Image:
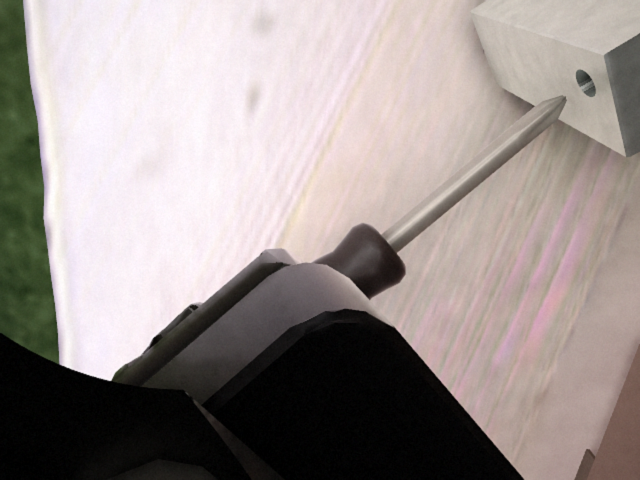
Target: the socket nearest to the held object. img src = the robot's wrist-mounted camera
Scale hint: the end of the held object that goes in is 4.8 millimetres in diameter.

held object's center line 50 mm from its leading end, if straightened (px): [344, 226]
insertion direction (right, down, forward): [0.85, -0.50, -0.15]

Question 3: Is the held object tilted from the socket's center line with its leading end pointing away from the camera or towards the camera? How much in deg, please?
away, 8°

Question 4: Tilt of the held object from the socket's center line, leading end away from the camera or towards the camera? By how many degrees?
away, 8°
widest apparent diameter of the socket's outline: 31 px
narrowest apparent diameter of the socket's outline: 14 px
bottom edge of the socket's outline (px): [593, 96]
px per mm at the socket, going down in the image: 5.5

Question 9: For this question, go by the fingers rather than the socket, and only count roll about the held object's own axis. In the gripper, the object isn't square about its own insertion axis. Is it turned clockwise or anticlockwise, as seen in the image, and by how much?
clockwise, 18°
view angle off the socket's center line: 67°
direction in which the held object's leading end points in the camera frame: [0.77, -0.64, -0.02]

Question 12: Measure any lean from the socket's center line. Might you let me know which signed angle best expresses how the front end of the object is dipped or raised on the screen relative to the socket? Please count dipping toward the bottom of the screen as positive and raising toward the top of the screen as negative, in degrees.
-10°

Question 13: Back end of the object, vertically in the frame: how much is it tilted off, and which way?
10°, down

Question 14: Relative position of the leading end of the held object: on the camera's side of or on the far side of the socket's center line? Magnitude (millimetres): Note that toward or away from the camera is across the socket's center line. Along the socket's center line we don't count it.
far side, 5.4 mm

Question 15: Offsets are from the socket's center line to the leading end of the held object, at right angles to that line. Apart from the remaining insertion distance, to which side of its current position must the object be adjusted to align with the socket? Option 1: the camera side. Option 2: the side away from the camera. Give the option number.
1
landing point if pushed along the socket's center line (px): [575, 91]
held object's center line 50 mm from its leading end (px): [368, 261]
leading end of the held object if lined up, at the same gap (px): [575, 89]
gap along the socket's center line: 2.1 mm
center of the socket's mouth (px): [585, 83]
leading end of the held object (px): [565, 97]

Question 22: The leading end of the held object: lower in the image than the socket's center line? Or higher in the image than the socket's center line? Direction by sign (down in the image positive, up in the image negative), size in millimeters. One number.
+0.3

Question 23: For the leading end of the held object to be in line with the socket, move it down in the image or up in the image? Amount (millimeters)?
up, 0.3 mm
